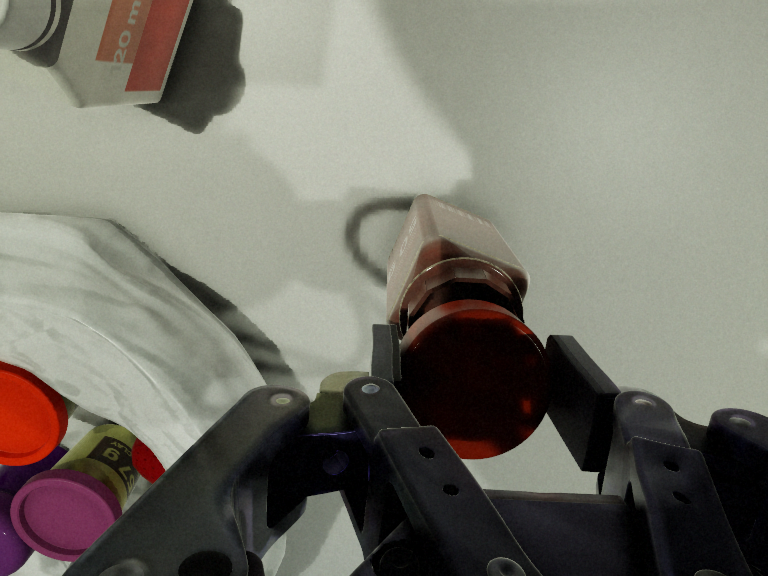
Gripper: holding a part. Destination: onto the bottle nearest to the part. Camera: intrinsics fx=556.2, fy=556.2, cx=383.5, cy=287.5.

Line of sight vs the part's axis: 19 degrees
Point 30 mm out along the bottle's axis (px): (479,379)
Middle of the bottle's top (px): (465,332)
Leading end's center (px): (466,371)

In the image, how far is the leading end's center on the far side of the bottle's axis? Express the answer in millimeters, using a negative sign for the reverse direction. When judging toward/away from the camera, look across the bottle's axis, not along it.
5
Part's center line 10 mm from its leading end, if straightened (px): (471,388)
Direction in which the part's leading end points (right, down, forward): [-0.02, -0.14, 0.99]
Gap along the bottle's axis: 15 mm

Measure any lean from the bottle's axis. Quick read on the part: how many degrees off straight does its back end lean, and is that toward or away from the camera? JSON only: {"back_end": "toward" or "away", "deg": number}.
{"back_end": "toward", "deg": 11}

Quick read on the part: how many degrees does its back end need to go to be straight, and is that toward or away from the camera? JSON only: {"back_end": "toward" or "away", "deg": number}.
{"back_end": "away", "deg": 11}

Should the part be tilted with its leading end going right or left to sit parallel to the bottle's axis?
Right
